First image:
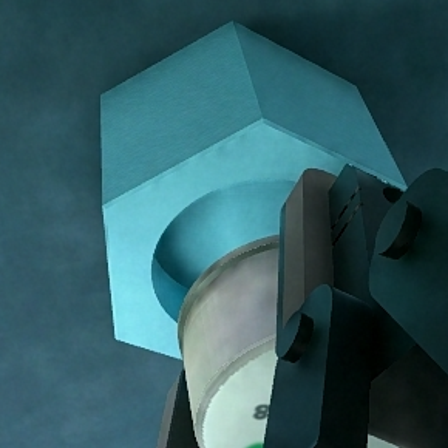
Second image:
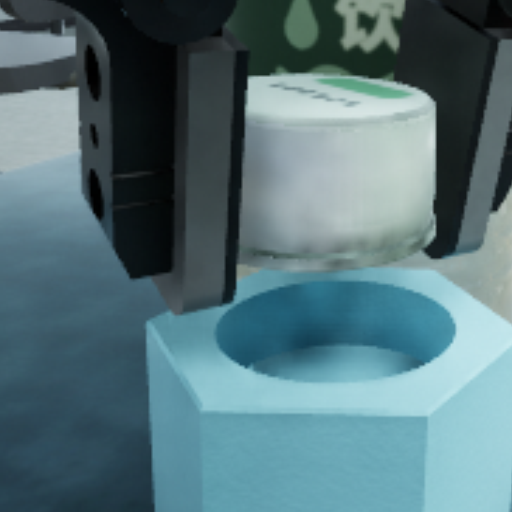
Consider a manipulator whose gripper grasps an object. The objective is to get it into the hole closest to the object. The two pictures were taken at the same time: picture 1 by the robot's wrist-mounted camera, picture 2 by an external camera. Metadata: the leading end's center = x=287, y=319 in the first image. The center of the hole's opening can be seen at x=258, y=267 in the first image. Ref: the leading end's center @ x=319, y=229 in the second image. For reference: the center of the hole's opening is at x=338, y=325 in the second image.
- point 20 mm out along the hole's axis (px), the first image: x=278, y=350
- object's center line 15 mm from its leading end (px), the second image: x=319, y=129
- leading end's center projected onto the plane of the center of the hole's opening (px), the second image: x=318, y=327
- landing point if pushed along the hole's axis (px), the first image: x=271, y=256
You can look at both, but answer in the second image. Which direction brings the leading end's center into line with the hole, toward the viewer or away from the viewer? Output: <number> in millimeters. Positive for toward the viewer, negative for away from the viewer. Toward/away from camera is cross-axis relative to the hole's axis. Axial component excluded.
-0.4
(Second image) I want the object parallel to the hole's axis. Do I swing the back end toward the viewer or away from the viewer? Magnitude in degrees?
0 degrees
